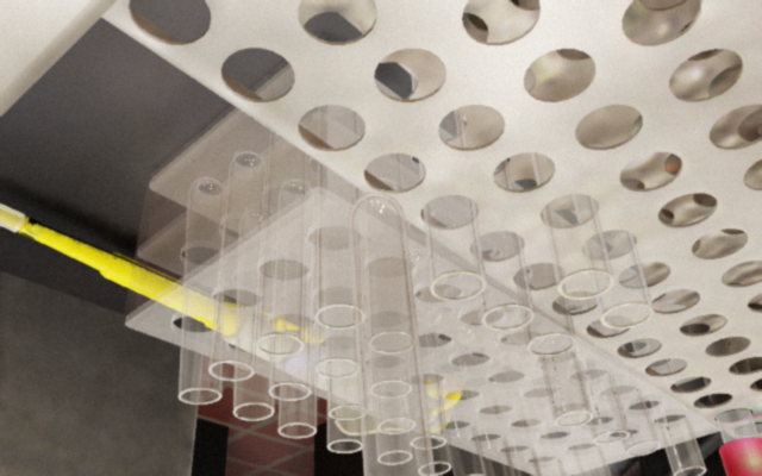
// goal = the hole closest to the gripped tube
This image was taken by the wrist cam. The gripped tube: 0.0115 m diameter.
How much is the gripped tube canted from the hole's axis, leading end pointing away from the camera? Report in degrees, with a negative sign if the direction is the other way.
-0.2

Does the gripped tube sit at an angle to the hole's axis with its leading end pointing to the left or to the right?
left

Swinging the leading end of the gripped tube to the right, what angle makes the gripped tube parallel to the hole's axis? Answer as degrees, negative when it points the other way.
2.2

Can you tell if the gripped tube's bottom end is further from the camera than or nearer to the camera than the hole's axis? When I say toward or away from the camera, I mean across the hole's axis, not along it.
further

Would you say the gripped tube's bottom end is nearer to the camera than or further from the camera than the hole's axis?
further

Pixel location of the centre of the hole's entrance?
(395, 174)

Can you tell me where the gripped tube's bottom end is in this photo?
(374, 198)

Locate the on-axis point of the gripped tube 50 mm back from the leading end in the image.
(395, 430)

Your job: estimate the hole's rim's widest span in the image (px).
62 px

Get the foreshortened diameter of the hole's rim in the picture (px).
40 px

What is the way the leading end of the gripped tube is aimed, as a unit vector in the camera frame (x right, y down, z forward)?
[-0.08, -0.81, 0.58]

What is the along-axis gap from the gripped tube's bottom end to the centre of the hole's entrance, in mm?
3.4 mm

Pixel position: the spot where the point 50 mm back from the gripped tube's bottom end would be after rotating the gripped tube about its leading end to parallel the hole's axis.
(384, 430)

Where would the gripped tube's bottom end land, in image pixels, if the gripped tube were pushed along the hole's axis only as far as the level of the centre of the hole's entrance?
(373, 185)

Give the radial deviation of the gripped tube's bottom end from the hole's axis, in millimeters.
5.6 mm
